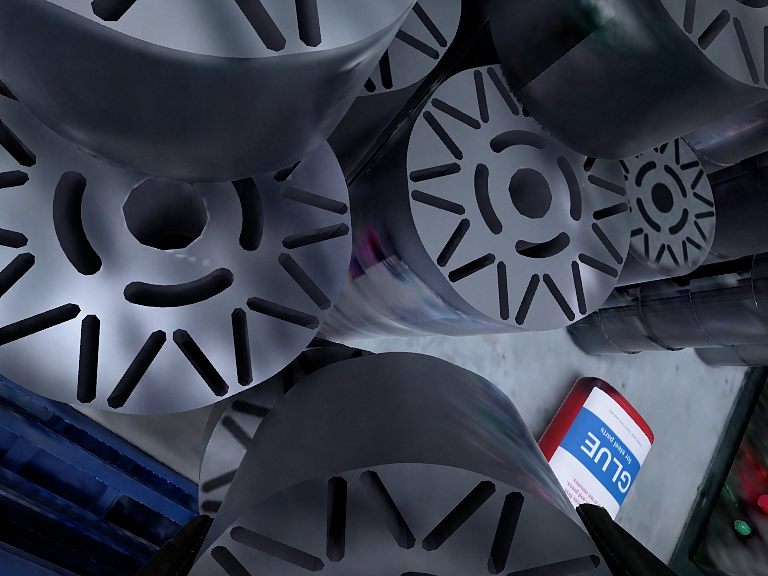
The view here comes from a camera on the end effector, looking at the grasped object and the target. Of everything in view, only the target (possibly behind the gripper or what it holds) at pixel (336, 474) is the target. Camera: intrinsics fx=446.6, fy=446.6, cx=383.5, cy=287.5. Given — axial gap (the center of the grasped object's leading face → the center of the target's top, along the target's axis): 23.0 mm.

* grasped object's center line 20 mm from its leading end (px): x=396, y=555
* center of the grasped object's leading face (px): x=393, y=489
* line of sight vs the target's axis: 21 degrees
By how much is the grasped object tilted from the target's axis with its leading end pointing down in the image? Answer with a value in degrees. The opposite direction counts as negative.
-23
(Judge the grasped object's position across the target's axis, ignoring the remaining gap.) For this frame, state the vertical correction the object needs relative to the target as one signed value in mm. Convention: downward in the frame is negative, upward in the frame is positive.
-1 mm
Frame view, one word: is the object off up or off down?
up
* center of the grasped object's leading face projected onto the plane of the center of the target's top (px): x=363, y=468
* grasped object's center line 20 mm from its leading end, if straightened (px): x=430, y=515
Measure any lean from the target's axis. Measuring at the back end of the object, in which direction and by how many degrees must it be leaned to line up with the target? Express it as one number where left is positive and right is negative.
-19°
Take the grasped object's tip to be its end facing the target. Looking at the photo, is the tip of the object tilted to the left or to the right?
To the right.
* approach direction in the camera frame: [-0.37, 0.14, 0.92]
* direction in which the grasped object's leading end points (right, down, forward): [-0.01, -0.26, 0.97]
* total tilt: 31 degrees
